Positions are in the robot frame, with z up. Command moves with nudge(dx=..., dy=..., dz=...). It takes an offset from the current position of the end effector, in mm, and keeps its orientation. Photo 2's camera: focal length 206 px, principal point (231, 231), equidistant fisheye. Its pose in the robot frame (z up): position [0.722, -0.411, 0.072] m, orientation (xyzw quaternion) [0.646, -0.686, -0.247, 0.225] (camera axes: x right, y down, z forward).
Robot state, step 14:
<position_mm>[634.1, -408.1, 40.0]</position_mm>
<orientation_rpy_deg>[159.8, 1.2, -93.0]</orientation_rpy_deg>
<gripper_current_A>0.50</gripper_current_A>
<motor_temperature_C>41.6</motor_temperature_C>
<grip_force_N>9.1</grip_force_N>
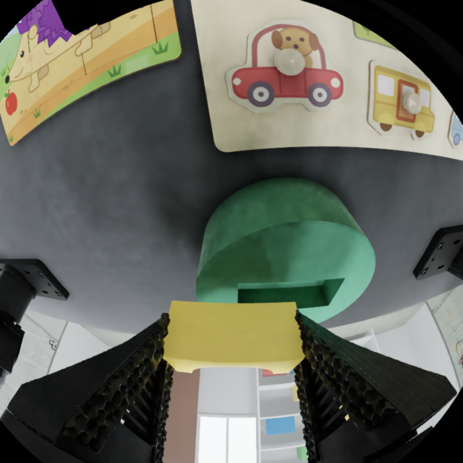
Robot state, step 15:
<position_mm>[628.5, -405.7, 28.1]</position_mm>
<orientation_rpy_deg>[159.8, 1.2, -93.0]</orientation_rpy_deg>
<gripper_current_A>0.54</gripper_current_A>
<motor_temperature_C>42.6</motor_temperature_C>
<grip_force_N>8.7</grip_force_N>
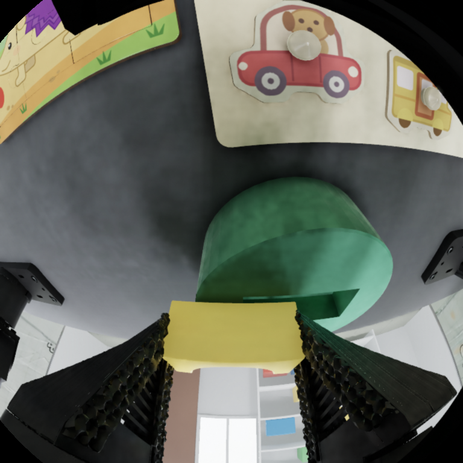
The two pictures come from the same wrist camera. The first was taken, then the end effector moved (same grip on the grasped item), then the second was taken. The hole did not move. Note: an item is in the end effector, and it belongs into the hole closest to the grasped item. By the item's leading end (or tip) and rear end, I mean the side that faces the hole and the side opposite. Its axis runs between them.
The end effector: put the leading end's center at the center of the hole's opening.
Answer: nudge(dx=1.2, dy=-34.3, dz=-0.5)
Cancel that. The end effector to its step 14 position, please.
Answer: nudge(dx=5.6, dy=-2.4, dz=11.9)
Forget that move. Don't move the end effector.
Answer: nudge(dx=0.0, dy=0.0, dz=0.0)
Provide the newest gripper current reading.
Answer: 0.54 A
